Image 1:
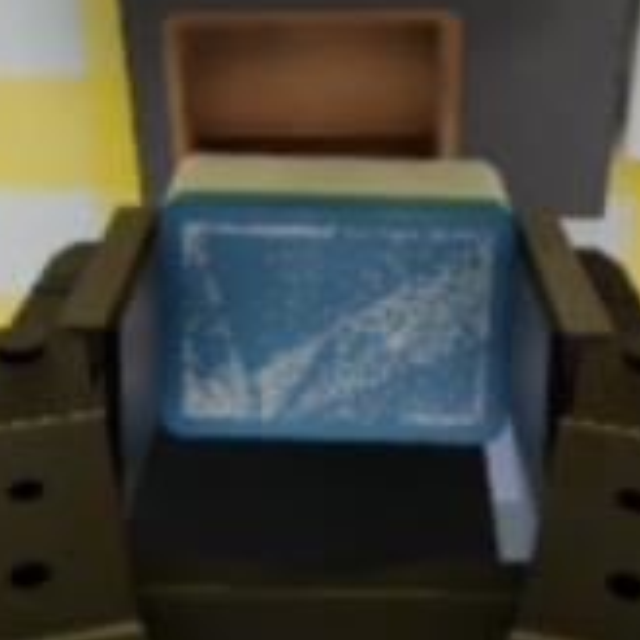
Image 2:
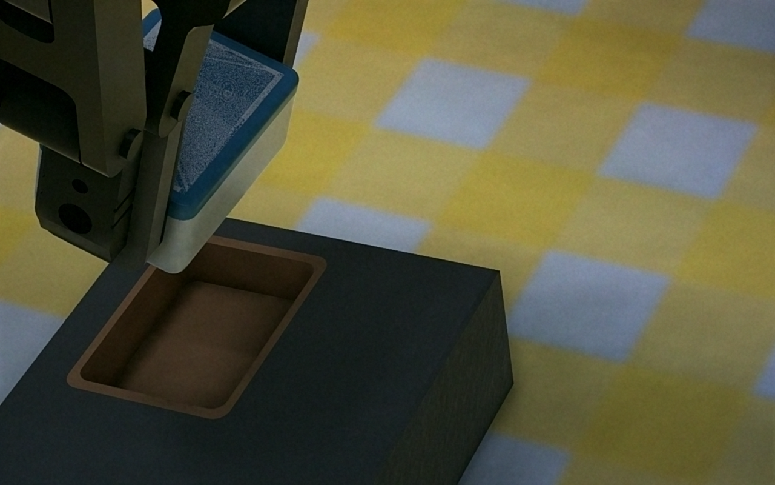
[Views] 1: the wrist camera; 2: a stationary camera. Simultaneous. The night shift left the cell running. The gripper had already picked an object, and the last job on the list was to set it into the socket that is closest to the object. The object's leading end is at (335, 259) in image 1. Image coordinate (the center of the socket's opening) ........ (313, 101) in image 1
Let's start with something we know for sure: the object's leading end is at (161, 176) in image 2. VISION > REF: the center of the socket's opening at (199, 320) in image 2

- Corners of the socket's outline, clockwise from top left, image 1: (175, 22), (447, 19), (440, 175), (189, 177)
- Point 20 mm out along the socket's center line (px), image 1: (311, 179)
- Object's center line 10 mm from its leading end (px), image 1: (335, 292)
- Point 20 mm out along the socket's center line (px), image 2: (180, 241)
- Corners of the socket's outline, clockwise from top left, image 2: (179, 236), (319, 264), (220, 411), (74, 377)
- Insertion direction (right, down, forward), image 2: [0.12, 0.76, 0.63]
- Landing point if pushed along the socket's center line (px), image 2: (198, 334)
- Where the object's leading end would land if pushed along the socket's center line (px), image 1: (334, 93)
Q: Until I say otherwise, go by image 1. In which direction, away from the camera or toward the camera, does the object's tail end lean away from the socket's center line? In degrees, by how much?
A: 18.8° toward
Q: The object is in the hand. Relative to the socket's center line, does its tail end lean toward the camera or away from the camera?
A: Toward
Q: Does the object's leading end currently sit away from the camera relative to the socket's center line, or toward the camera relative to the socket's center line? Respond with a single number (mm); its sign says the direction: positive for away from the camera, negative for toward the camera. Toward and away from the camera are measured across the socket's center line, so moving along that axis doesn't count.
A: -1.8
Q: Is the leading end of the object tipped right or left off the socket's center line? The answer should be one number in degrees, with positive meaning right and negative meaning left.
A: 0.8
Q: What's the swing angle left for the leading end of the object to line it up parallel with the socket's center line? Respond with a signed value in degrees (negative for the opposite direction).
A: 0.8
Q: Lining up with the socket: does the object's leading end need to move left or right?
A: Left
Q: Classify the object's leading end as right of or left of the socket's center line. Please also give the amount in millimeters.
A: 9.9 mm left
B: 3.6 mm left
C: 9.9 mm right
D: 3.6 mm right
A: D
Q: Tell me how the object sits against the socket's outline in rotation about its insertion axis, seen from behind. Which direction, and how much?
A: Clockwise, 1.9 degrees
